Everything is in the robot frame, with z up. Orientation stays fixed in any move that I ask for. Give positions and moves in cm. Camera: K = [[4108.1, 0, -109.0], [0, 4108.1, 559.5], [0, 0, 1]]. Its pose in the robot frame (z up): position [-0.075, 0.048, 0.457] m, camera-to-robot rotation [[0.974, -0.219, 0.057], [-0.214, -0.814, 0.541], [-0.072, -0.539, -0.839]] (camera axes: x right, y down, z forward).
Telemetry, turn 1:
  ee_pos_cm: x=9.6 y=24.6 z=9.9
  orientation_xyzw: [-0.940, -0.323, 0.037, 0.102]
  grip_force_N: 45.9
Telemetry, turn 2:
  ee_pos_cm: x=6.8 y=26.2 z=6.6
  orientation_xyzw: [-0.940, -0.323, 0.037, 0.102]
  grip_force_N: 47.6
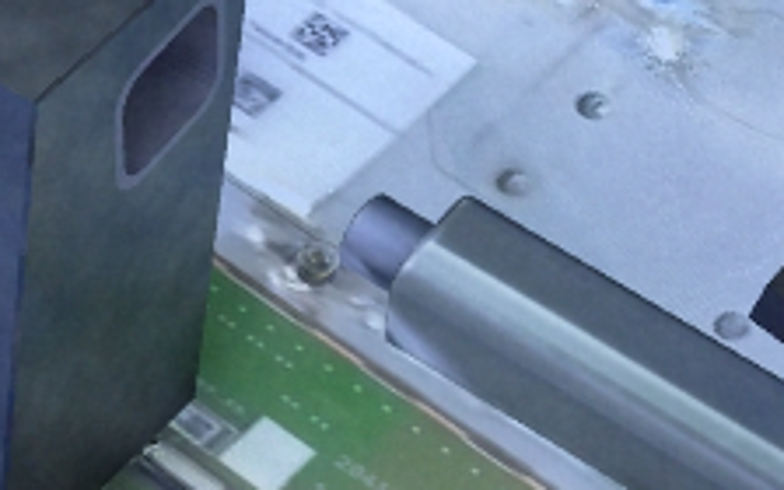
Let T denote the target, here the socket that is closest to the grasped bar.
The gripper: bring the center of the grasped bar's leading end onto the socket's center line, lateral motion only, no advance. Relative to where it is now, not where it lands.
x=-0.1 y=-0.1 z=0.9
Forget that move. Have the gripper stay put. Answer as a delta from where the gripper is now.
x=0.0 y=0.0 z=0.0
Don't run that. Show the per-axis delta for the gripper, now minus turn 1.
x=-2.8 y=1.6 z=-3.3
